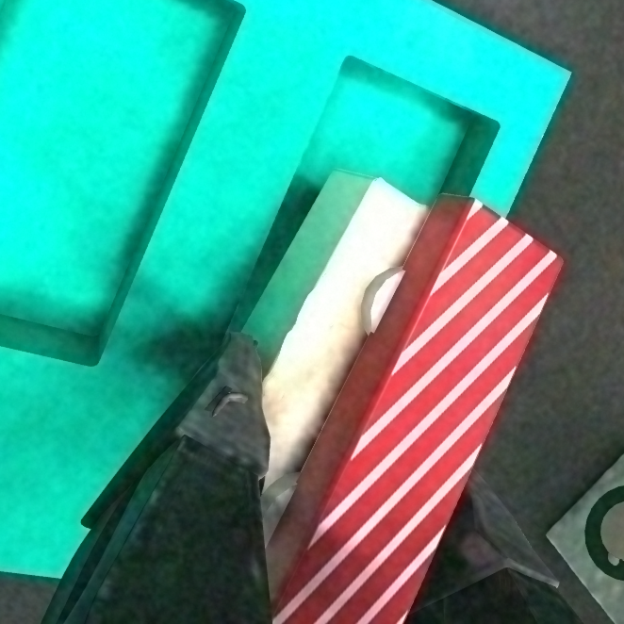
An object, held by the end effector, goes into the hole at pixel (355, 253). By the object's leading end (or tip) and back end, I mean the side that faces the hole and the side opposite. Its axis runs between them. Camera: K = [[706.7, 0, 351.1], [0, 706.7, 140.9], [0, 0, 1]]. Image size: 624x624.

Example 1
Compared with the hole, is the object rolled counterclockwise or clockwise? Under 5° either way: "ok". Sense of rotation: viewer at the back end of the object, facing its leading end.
Clockwise

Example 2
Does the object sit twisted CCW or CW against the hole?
It sits twisted 11.5° CW.

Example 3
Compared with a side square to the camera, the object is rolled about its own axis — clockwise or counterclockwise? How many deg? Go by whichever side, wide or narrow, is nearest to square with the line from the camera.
Counterclockwise, 8.9°

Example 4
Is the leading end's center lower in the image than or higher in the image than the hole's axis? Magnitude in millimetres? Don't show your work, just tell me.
Lower, 18.5 mm

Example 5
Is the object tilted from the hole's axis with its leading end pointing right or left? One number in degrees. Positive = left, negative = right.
7.4

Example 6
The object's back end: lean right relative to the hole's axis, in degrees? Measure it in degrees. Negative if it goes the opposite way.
7.4

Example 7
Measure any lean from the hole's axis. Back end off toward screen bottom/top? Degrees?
Toward screen top, 11.2°

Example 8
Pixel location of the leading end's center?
(313, 372)

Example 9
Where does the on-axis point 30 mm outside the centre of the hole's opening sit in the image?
(413, 317)

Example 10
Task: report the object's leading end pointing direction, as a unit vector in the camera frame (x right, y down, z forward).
[-0.43, 0.00, 0.90]

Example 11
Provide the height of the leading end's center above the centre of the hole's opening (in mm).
11.1 mm

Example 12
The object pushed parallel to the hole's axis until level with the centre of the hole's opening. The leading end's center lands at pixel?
(299, 345)

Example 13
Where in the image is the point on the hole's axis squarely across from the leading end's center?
(374, 274)

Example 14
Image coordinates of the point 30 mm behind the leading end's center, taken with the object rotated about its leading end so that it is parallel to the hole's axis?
(365, 472)

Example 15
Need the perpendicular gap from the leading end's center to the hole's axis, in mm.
22.2 mm
